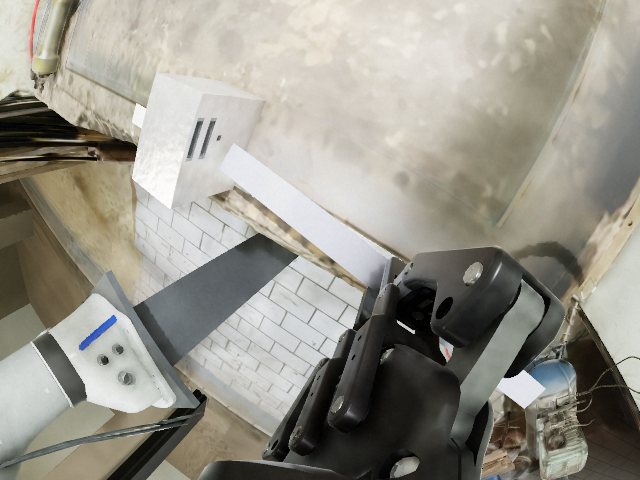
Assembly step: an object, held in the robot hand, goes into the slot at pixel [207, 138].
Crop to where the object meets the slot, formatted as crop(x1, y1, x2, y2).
crop(180, 80, 320, 220)
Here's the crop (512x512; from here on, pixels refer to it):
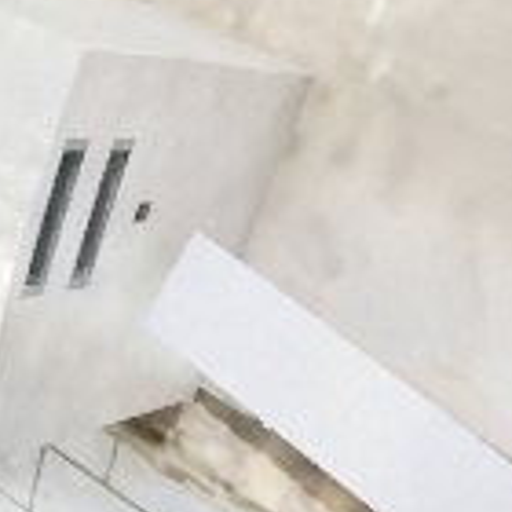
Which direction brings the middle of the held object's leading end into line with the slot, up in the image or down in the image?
up
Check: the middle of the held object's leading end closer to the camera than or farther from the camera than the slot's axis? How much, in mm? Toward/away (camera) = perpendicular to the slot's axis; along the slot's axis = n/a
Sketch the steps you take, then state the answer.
Leading end at [169, 278], slot at [100, 215]
Gap along the axis ≈ 8.1 mm
Pushed straight in, it lands at [138, 259]
Its miss has a component of 55.6 px farther from the camera
Scale that way ≈ 3.19 px/mm
Offset = 55.6 / 3.19 = 17.4 mm
Answer: 17.4 mm farther
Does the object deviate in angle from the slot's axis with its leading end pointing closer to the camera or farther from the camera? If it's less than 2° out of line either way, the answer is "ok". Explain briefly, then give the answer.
Leading end at [169, 278]
50 mm back along its center line: [375, 436]
If it were straight, that would be at [393, 412]
The difference has a component of 1.8 px closer to the camera
At about 1.94 px/mm, that's 1.8 / 1.94 = 0.9 mm
Its rear end leans asin(0.9 / 50) = 1° that way, so its leading end points farther from the camera
Answer: ok
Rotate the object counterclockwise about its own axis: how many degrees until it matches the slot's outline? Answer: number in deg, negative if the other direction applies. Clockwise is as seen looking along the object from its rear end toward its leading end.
12
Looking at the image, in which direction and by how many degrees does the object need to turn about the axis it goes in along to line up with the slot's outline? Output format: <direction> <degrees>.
counterclockwise 12
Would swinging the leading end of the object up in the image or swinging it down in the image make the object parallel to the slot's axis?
down
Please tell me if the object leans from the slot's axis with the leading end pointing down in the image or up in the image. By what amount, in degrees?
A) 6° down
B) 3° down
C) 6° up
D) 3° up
C
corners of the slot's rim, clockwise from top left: [111, 150], [130, 150], [89, 276], [71, 279]
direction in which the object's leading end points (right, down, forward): [-0.78, -0.61, 0.15]
